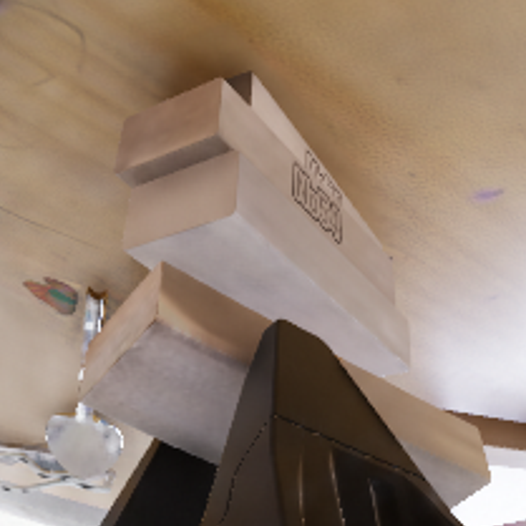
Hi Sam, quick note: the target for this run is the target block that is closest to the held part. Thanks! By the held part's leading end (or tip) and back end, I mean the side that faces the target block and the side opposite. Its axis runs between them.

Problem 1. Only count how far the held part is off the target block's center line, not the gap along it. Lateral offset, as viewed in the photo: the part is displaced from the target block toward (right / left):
Right
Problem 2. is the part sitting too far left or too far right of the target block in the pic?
too far right
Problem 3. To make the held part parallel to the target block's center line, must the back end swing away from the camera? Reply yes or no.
Yes
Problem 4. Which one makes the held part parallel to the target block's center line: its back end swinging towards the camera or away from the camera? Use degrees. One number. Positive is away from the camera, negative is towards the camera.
20.0
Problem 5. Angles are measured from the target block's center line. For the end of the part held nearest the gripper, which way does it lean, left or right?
right
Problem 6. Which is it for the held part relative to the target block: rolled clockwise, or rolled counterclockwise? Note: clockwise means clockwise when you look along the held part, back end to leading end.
Counterclockwise
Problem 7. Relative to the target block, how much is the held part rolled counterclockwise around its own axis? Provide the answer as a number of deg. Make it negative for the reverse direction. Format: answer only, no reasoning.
20.4
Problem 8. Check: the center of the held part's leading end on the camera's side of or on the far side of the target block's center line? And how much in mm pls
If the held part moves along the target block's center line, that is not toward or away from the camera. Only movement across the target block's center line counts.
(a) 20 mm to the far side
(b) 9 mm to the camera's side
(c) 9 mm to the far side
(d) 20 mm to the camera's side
b
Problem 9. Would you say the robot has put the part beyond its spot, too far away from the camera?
No
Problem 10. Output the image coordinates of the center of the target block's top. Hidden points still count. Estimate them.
[285, 320]
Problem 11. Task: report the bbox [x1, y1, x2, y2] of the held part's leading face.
[87, 256, 478, 485]
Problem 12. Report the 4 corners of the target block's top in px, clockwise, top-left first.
[117, 250], [235, 212], [414, 371], [318, 391]
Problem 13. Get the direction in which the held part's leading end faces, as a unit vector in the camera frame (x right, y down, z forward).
[-0.04, -0.54, 0.84]
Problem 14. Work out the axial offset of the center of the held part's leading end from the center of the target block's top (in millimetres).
19
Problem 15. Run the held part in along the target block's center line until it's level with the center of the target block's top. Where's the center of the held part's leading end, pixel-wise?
[298, 301]
